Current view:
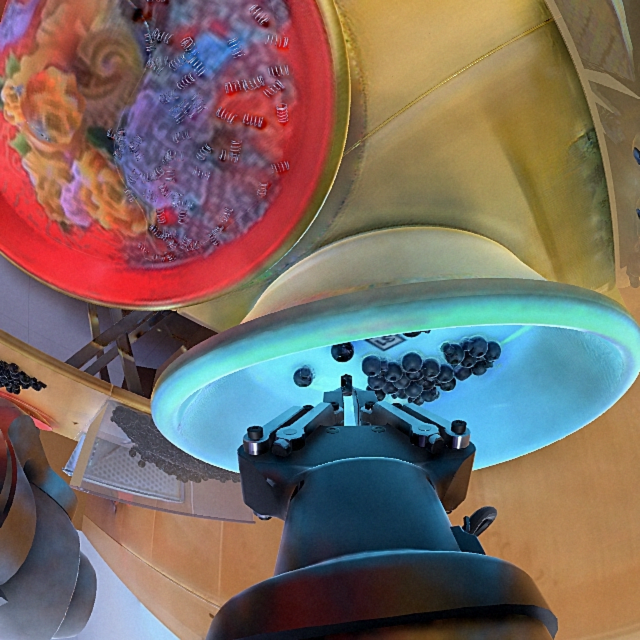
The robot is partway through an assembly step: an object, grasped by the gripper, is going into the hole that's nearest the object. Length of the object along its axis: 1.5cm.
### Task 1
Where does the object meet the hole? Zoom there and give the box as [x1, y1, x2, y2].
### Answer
[290, 320, 390, 420]
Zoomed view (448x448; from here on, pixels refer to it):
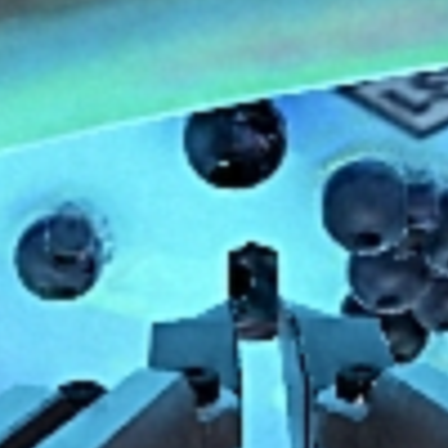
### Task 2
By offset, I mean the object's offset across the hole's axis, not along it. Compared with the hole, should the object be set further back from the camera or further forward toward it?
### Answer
Further back
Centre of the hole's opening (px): (236, 174)
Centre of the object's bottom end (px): (252, 244)
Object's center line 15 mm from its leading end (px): (255, 329)
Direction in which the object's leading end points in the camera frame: [0.01, -0.81, 0.59]
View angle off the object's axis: 64°
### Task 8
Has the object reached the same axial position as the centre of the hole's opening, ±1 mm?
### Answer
No
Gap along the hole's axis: 15 mm
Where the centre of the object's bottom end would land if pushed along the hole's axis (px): (248, 166)
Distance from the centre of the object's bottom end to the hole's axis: 3 mm
